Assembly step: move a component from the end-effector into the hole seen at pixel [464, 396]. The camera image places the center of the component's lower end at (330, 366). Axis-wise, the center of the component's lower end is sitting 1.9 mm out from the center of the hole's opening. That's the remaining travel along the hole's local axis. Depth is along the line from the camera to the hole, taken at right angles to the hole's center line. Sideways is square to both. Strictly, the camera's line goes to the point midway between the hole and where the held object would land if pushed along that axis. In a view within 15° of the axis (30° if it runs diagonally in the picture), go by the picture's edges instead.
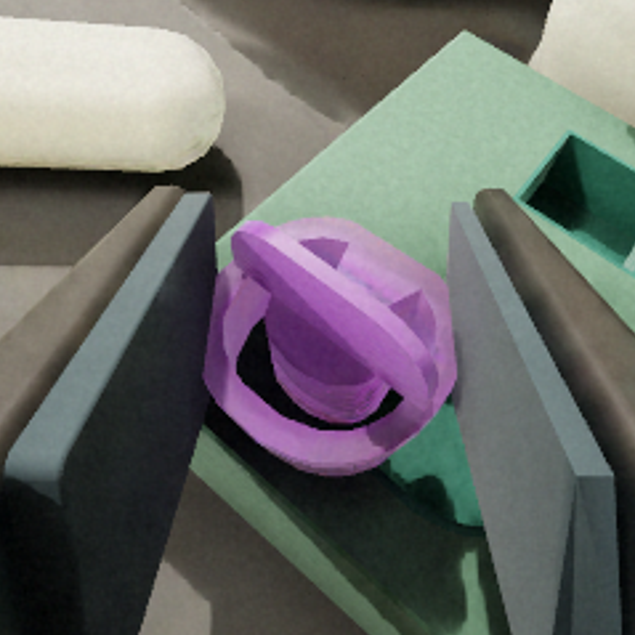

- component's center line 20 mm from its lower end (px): (329, 286)
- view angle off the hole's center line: 27°
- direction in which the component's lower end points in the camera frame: [-0.02, 0.61, 0.79]
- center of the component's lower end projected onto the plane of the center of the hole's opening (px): (329, 373)
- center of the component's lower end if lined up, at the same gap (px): (468, 390)
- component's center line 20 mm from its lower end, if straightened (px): (354, 285)
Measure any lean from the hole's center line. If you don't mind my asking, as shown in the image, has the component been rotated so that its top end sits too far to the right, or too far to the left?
Its top end sits 6° too far to the left.
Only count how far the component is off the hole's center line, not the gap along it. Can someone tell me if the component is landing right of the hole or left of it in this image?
It's landing left of it.
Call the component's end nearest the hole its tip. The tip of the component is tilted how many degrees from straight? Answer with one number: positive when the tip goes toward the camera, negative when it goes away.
-4°
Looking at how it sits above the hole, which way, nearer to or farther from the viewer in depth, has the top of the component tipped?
Toward the viewer
